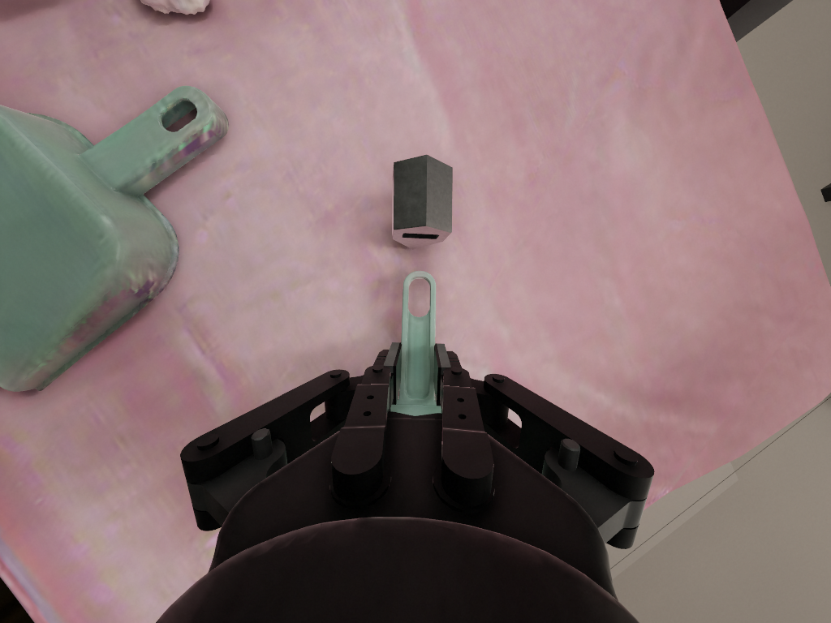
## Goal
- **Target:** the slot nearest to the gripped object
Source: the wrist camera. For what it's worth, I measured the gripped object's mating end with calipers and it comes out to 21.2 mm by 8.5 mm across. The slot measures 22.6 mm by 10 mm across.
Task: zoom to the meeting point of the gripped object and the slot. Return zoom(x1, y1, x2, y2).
zoom(330, 210, 520, 400)
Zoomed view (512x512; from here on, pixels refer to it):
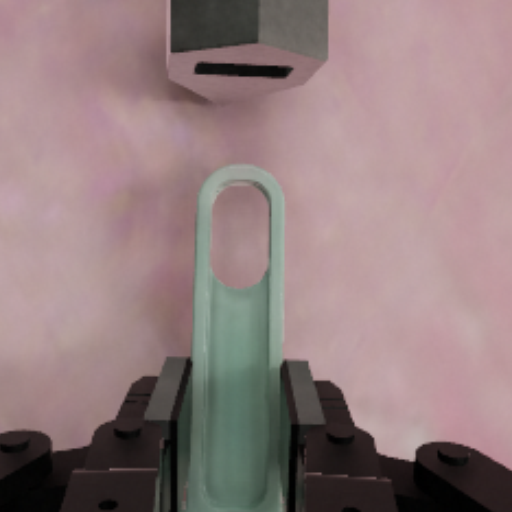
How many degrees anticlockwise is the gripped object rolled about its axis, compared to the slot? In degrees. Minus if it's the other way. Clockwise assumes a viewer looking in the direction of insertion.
9.3
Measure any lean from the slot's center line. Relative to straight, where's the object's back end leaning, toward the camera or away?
It's leaning toward the camera.
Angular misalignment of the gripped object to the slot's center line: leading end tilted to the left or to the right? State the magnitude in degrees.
Right, 0.7°
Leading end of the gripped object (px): (241, 166)
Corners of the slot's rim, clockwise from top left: (196, 61), (295, 66), (285, 78), (192, 74)
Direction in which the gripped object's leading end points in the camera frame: [0.02, -1.00, 0.02]
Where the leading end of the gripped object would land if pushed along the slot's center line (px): (242, 74)
